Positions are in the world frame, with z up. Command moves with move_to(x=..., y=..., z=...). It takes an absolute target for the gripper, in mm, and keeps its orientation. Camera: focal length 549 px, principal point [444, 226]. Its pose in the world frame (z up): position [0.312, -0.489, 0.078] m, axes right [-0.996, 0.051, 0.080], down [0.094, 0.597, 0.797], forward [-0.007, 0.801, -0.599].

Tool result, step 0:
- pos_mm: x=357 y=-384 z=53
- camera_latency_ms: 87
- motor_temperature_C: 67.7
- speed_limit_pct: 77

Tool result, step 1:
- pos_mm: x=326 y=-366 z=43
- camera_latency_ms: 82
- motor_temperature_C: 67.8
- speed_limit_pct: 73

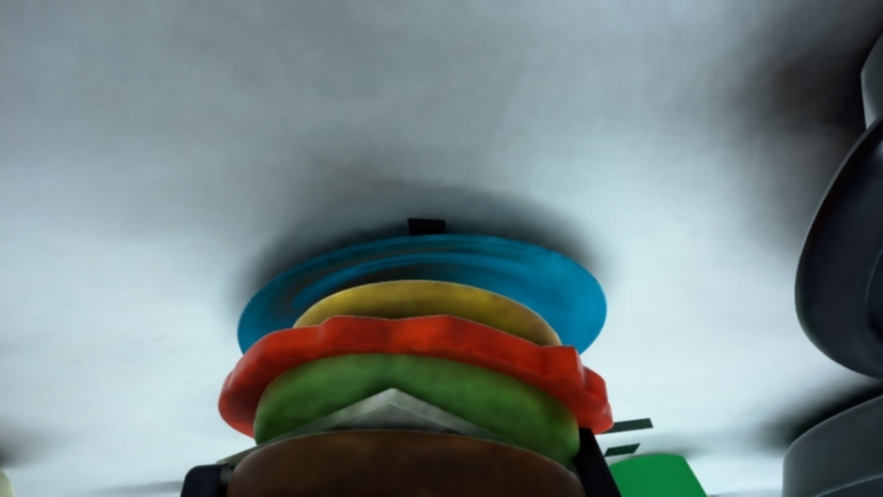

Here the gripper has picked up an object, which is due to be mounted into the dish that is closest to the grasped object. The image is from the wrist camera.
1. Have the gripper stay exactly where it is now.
move_to(x=326, y=-366, z=43)
